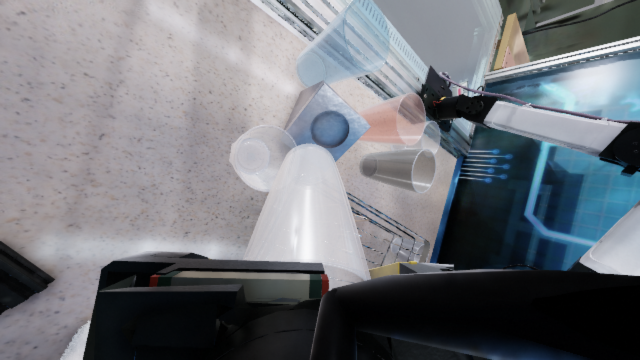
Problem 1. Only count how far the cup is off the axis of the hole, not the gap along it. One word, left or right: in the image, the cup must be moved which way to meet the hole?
right
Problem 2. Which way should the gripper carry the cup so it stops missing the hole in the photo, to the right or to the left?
It should carry it to the right.
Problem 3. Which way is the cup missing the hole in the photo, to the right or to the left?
It's missing it to the left.
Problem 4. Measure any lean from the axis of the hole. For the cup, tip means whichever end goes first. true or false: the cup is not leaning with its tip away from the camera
true
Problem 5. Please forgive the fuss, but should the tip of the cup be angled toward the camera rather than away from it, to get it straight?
No
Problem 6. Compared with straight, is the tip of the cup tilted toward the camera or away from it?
The tip is tilted 4° toward the camera.
